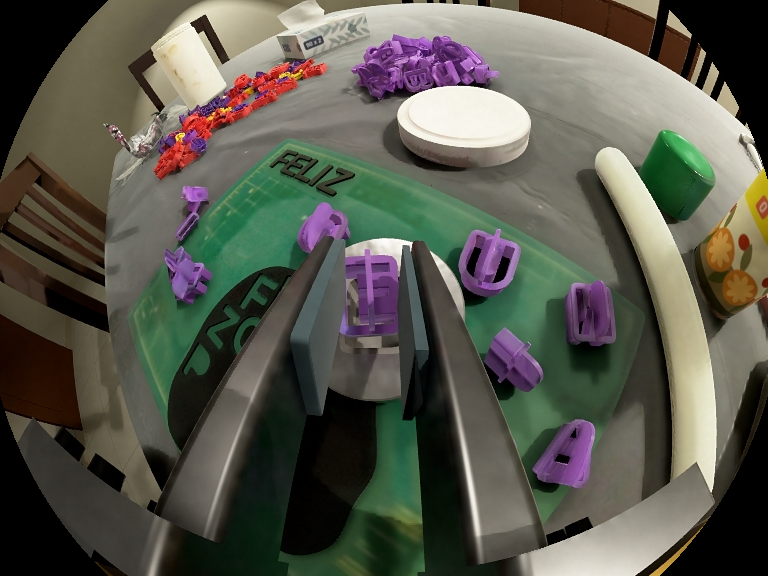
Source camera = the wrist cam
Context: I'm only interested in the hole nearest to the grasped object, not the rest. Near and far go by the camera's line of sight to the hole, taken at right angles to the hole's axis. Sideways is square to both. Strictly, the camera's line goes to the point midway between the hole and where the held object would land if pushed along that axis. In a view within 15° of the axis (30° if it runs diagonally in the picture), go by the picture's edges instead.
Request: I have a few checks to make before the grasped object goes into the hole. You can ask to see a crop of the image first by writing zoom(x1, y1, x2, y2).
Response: zoom(300, 250, 430, 380)
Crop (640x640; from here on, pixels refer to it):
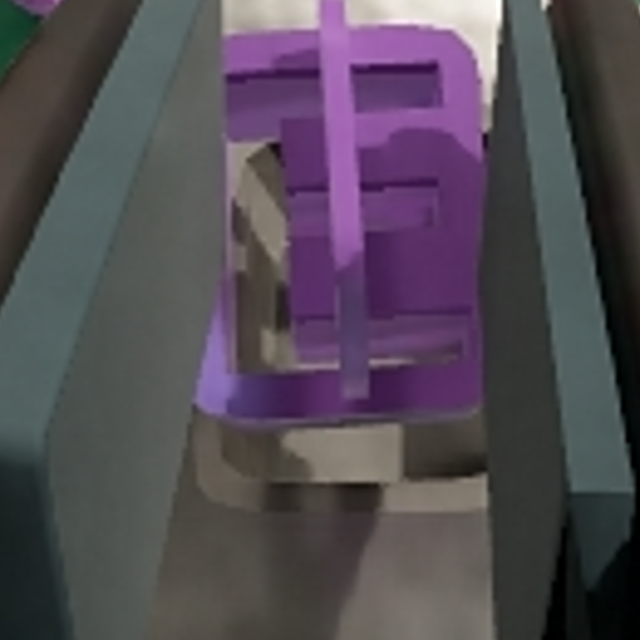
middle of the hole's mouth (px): (369, 298)
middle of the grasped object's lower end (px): (342, 268)
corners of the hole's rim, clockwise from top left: (240, 140), (517, 122), (518, 478), (211, 481)
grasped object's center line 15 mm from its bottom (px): (341, 189)
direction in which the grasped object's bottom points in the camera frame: [-0.05, 0.39, 0.92]
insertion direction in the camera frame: [0.19, 0.43, 0.88]
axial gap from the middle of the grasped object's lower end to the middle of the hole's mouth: 0.0080 m
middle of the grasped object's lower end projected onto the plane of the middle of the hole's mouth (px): (365, 306)
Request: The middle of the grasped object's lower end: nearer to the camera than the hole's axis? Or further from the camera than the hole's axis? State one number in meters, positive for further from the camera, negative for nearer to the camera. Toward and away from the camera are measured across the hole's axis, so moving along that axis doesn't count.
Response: -0.0005
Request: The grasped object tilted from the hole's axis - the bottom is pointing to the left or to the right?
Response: left
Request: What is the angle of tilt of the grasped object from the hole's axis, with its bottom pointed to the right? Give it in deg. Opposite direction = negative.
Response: -10
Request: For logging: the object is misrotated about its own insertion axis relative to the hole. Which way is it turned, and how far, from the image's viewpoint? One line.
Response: counterclockwise 6 degrees
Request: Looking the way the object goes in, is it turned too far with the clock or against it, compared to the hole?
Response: Against it
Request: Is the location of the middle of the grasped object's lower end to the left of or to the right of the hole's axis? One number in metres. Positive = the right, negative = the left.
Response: -0.0006
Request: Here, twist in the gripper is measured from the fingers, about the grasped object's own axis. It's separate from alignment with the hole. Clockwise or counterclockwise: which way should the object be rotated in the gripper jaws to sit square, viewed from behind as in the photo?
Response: Clockwise
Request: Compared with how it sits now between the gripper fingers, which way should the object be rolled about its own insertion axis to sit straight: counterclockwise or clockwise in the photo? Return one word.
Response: clockwise
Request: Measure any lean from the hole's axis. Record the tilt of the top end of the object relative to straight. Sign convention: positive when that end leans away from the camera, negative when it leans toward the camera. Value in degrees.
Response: -9°
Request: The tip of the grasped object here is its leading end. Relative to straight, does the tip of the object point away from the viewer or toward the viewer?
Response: away
